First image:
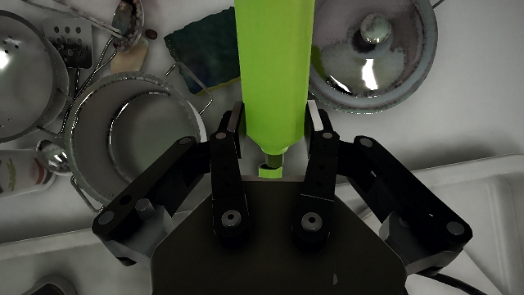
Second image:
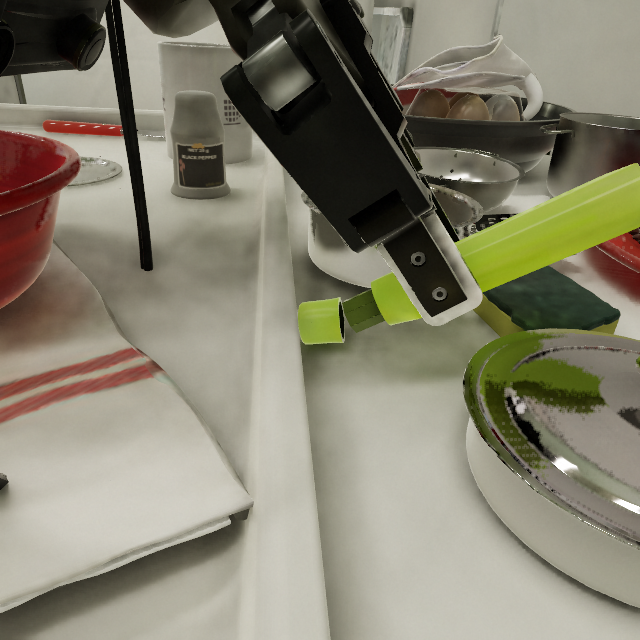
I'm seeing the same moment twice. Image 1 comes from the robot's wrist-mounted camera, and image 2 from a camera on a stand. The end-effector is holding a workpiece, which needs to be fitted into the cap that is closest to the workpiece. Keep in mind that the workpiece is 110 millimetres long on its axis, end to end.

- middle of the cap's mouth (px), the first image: (270, 166)
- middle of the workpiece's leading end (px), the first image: (274, 162)
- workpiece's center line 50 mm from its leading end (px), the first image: (274, 102)
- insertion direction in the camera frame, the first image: [0.02, 0.97, 0.24]
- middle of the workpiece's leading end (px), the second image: (350, 316)
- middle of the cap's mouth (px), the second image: (341, 320)
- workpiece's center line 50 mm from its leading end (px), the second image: (466, 266)
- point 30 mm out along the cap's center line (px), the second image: (413, 313)
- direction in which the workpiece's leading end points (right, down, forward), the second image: [-0.87, 0.39, 0.31]
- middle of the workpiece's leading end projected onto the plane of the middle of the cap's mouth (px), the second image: (340, 317)
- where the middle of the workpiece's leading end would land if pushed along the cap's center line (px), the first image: (274, 167)
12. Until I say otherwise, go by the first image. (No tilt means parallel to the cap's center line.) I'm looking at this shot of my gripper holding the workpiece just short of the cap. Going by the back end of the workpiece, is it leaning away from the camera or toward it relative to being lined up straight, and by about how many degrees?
Toward the camera, 21°
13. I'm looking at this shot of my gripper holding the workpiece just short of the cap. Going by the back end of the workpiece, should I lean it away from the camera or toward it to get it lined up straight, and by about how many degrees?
Away from the camera, 21°
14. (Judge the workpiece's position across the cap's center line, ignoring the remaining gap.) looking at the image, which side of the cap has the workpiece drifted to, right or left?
right
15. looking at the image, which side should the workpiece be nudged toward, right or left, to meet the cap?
left
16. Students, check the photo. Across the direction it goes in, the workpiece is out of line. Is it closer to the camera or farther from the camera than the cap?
Closer
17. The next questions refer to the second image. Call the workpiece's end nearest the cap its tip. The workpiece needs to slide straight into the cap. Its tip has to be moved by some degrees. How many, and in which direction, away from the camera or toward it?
10 degrees, toward the camera.
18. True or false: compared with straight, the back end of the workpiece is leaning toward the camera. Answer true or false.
true
